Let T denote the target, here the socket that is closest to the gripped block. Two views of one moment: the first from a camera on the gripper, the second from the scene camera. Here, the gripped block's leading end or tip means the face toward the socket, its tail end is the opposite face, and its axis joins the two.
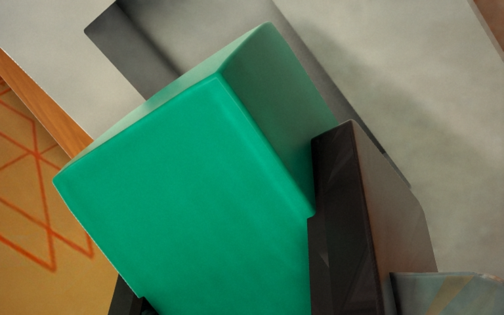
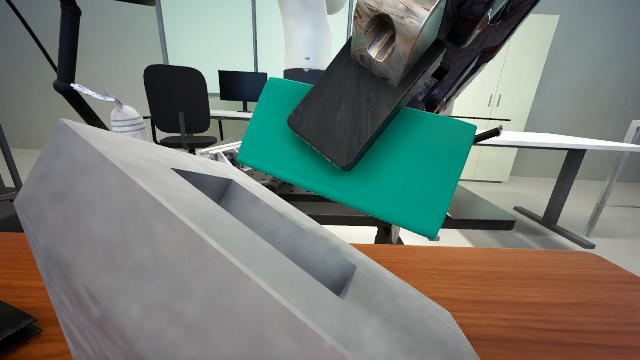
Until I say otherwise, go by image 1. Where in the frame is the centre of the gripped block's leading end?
(298, 208)
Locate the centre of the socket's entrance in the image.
(253, 113)
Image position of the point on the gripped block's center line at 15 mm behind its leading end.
(281, 258)
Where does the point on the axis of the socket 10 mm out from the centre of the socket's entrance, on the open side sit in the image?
(246, 140)
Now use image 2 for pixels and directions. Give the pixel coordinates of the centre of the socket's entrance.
(270, 221)
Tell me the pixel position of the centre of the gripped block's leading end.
(331, 197)
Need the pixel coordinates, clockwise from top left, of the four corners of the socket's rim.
(167, 166), (232, 179), (357, 266), (343, 300)
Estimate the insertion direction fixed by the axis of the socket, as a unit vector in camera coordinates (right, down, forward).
[-0.51, 0.86, 0.03]
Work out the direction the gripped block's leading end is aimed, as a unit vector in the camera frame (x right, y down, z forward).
[-0.35, 0.93, -0.01]
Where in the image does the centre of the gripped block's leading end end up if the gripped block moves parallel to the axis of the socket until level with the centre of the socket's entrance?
(304, 242)
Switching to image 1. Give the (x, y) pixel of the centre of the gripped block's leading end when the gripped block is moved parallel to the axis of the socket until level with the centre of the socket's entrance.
(303, 155)
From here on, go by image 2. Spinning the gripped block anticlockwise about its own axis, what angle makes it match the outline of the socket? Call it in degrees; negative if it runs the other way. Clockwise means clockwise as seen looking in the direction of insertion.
2
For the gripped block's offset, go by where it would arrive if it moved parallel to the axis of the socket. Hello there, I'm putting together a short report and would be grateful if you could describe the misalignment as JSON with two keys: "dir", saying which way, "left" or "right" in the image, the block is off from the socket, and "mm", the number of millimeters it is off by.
{"dir": "right", "mm": 13.2}
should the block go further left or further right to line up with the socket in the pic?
further left
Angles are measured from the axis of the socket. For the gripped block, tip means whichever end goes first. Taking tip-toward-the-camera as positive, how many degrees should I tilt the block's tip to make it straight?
-3 degrees
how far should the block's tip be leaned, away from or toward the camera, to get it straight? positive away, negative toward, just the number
+3°
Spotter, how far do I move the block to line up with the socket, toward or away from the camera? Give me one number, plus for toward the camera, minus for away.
-1.3 mm
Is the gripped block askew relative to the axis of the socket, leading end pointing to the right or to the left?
Right
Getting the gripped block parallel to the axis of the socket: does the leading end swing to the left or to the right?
Left
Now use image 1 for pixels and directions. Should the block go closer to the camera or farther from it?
Closer
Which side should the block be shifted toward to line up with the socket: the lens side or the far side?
the lens side
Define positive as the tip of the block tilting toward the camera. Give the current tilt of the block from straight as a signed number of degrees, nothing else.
-7
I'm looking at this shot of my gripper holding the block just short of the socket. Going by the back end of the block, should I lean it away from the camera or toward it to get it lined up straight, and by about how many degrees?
Away from the camera, 7°
